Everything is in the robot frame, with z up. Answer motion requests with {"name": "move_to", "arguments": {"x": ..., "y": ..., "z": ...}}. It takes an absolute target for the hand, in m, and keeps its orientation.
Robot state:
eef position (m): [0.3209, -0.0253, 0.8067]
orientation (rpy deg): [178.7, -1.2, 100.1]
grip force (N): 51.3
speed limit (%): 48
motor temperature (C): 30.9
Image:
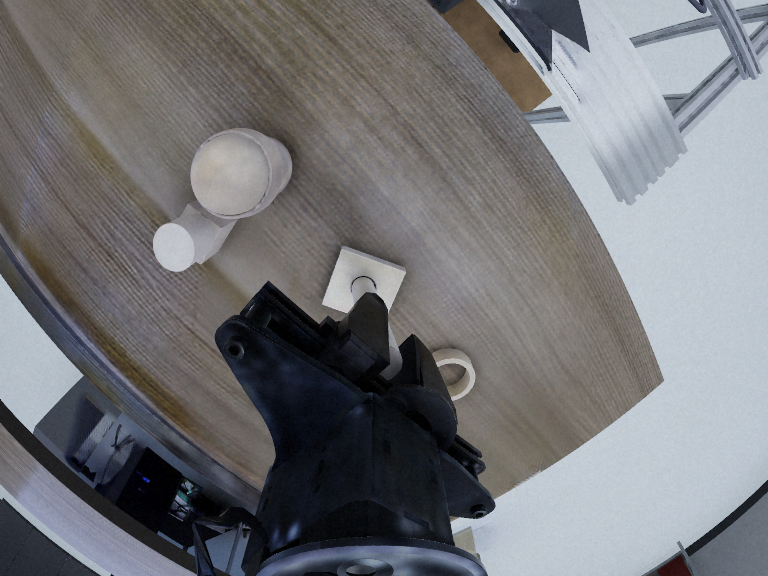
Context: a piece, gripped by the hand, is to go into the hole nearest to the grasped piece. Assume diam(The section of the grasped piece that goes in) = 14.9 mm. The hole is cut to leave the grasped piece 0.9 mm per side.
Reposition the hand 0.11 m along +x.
{"name": "move_to", "arguments": {"x": 0.4309, "y": -0.0253, "z": 0.8067}}

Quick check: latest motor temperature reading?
30.9 C
